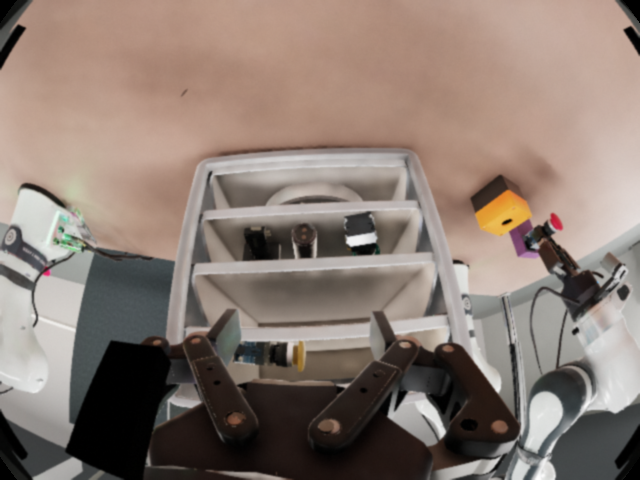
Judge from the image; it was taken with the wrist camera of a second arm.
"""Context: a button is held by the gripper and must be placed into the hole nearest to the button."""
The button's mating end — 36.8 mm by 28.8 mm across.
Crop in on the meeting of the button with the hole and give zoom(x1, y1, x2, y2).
zoom(480, 190, 580, 290)
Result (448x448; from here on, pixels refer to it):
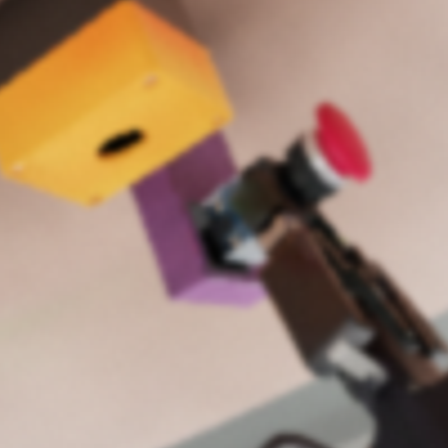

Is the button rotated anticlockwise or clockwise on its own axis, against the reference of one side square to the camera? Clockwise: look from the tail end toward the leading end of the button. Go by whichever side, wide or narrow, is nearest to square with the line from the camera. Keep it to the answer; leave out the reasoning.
clockwise

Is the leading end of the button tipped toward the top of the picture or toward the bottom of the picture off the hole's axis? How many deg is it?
down, 5°

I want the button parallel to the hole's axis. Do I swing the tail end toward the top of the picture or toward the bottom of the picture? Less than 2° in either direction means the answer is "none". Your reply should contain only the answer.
down

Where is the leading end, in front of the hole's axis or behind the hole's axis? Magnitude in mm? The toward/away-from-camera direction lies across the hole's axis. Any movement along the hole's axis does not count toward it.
Hard to tell from this view: probably between 2.0 mm in front and 20.0 mm behind. I'd look again from closer, or from another side.
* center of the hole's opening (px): (219, 238)
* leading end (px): (227, 237)
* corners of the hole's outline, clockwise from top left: (189, 204), (227, 212), (248, 270), (211, 265)
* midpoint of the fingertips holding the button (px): (264, 196)
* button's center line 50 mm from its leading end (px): (304, 175)
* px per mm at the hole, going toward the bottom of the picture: 2.2
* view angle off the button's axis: 67°
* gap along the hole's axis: 1.7 mm
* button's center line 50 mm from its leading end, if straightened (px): (309, 184)
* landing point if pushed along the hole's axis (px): (224, 239)
